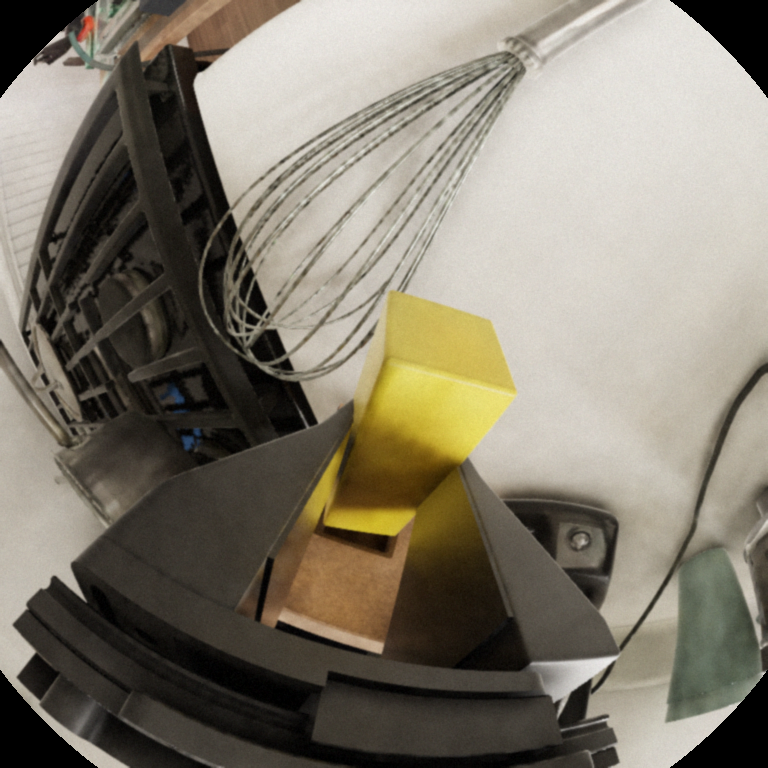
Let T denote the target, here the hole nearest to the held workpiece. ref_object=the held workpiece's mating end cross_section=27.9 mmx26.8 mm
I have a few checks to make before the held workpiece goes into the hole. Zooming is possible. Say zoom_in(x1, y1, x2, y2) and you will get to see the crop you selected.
zoom_in(190, 210, 640, 660)
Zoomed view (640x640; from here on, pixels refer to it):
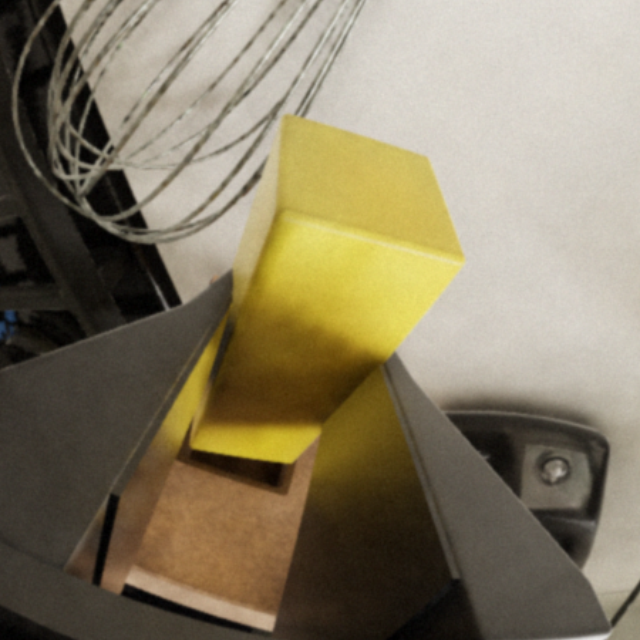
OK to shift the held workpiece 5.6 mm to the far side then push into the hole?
No. Tilt the held workpiece's tail end 7 degrees left and 7 degrees to the far side, pivoting on its leading end. Twist it 14 degrees clockwise, as seen from its tail end. Then make that move, and slide it straight in.
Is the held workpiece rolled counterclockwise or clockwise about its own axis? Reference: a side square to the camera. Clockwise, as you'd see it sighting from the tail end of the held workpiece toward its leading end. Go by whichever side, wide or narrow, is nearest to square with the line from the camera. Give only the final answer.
counterclockwise
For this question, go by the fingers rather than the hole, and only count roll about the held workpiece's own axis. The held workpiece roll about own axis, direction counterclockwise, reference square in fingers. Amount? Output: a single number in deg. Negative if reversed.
+10
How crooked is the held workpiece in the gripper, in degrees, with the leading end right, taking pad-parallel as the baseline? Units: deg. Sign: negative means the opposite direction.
0
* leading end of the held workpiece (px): [244, 413]
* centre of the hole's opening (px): [244, 431]
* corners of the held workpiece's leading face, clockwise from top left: [201, 363], [294, 380], [292, 465], [188, 449]
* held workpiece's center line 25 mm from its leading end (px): [269, 370]
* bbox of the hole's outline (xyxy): [178, 380, 303, 488]
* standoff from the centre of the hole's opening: 18.7 mm
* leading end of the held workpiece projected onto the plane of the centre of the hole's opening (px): [236, 445]
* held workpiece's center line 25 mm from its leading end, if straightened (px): [258, 357]
